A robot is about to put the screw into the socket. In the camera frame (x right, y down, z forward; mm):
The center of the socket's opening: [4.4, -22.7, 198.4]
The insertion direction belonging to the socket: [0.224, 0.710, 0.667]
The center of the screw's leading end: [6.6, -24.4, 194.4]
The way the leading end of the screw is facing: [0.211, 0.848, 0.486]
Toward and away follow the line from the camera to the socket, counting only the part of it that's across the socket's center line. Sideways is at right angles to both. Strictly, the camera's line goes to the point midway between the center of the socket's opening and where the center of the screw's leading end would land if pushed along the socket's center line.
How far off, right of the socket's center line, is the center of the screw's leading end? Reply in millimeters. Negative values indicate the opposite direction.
+3
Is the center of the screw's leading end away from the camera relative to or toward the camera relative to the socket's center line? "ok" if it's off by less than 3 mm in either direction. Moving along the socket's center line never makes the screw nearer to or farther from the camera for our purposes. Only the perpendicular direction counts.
ok
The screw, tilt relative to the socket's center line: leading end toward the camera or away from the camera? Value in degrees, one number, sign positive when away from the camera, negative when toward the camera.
-13
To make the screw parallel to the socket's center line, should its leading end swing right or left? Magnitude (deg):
right, 2 deg
